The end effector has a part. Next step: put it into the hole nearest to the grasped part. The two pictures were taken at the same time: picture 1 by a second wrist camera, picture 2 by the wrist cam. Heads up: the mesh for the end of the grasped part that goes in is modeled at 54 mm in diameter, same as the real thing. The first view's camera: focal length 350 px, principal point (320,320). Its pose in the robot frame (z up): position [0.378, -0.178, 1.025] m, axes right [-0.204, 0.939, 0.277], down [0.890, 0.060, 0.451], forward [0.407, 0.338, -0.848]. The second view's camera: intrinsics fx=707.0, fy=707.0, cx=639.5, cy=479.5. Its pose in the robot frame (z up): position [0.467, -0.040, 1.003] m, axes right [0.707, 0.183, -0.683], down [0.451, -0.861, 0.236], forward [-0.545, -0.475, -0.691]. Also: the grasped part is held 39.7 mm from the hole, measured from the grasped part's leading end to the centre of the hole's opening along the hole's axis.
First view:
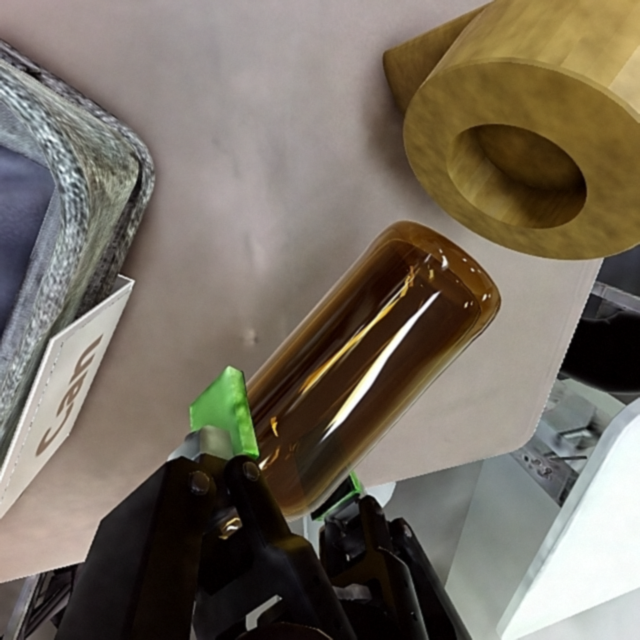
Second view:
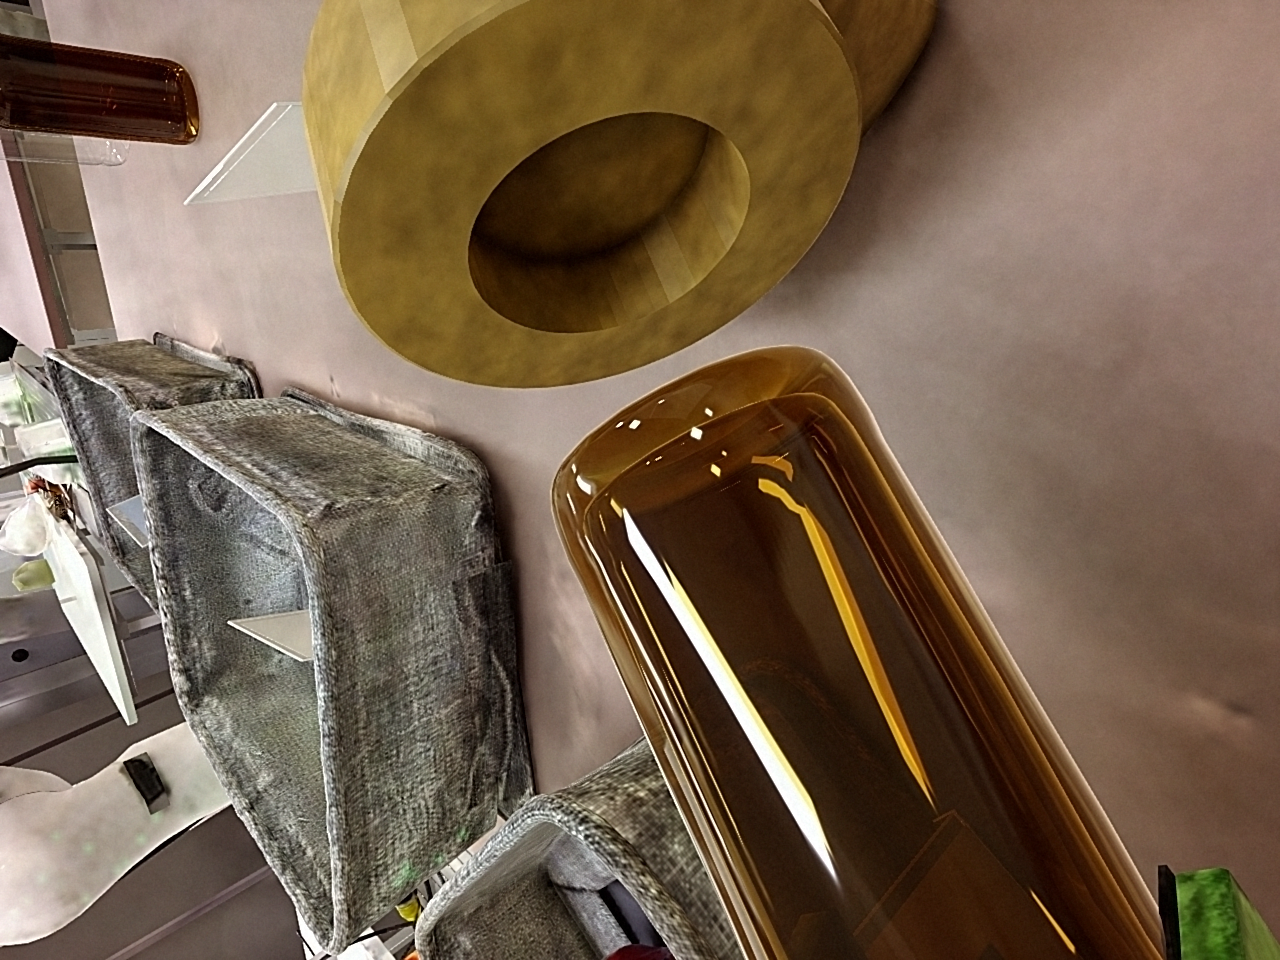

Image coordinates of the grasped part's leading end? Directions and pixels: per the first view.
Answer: (448,261)
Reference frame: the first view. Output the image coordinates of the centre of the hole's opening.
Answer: (508,182)
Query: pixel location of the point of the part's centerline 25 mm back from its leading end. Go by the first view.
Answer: (403,310)
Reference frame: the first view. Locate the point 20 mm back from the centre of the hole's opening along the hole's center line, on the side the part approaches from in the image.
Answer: (478,222)
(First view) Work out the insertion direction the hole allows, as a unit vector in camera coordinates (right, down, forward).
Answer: [0.60, -0.80, 0.04]
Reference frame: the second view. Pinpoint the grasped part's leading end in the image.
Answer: (683,424)
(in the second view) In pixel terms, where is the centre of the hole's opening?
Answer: (613,242)
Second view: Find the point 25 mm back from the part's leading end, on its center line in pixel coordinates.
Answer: (751,558)
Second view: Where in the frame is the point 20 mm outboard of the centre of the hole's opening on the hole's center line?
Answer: (648,327)
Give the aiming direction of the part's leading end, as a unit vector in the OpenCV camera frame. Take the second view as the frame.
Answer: [-0.42, -0.87, 0.25]
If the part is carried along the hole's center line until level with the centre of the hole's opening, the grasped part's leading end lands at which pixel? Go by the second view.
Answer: (610,244)
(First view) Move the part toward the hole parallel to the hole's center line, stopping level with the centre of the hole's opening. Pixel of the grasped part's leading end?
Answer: (507,180)
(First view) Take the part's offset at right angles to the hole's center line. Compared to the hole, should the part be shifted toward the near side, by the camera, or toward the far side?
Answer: Toward the far side, 1 mm.
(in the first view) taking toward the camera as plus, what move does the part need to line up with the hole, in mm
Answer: -1 mm
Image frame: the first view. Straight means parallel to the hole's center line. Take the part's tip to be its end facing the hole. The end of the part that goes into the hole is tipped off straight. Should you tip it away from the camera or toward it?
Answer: away
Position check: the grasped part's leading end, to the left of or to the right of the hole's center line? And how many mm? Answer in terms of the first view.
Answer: 0 mm
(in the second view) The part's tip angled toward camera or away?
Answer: toward
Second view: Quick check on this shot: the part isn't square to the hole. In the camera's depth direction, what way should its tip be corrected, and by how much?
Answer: Away from the camera, 7°
